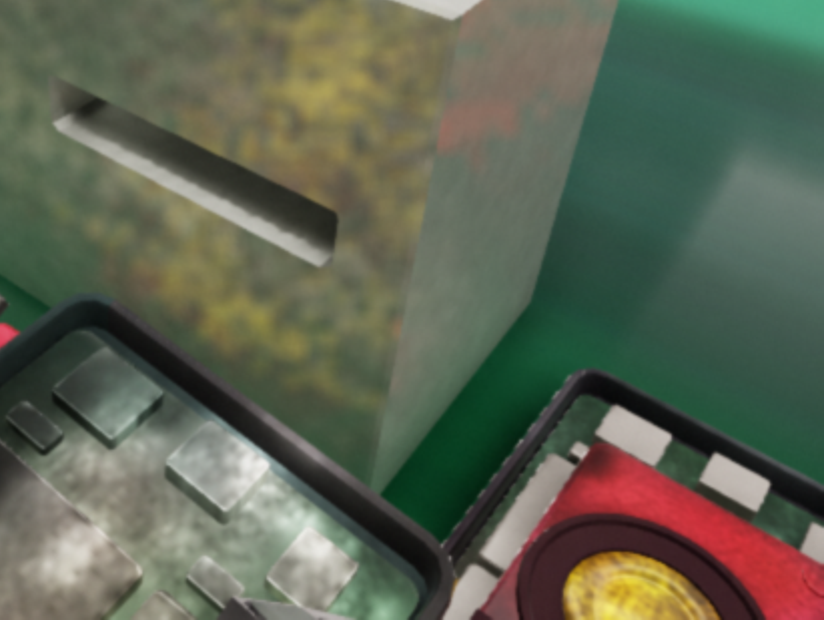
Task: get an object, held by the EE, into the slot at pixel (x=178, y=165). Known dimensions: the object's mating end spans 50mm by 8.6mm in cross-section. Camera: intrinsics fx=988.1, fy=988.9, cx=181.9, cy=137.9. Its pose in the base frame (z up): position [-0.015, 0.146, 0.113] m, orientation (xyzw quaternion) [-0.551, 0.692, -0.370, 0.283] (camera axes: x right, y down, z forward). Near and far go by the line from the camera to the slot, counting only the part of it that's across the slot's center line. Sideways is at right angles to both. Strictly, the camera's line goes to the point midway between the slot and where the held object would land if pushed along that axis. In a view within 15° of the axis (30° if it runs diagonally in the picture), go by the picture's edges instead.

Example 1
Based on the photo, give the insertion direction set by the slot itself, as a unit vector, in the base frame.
[0.60, -0.80, 0.00]
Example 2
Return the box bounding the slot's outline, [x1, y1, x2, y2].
[47, 72, 339, 273]
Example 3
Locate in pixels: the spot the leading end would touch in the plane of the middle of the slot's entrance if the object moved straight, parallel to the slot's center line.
(387, 291)
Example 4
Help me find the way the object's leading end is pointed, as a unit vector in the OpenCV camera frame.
[0.65, -0.47, 0.60]
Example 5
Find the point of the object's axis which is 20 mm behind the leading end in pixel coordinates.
(126, 563)
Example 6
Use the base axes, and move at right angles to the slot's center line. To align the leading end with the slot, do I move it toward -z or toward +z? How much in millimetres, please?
+z, 3 mm
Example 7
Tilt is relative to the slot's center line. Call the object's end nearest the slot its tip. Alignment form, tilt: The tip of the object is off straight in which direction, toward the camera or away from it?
The tip is off straight by 3° toward the camera.
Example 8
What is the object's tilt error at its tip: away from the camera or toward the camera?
The tip is off by 3° toward the camera.
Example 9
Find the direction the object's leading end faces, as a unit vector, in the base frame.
[0.58, -0.81, 0.06]
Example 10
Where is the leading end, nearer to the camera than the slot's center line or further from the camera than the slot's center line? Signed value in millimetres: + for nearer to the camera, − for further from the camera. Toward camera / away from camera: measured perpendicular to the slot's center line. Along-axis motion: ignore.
16
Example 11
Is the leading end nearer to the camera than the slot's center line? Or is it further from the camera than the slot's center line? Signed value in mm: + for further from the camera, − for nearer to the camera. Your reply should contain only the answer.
-16
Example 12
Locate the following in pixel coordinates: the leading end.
(256, 426)
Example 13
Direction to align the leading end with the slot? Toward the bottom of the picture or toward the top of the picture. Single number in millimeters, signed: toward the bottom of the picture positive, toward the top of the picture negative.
-30
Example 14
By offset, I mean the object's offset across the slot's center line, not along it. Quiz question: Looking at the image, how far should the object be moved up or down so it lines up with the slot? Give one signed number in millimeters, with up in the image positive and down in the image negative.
+30 mm
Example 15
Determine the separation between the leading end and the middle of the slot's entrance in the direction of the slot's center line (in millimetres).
27 mm
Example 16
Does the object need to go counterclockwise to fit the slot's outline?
Yes
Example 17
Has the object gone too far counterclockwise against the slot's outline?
No
